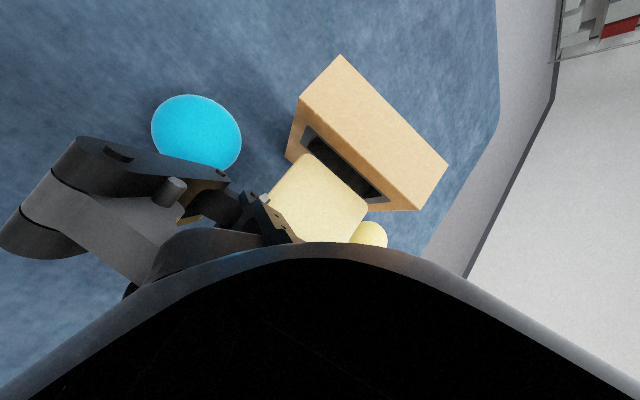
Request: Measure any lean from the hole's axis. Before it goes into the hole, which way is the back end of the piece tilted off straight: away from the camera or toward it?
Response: The back end is tilted 2° toward the camera.
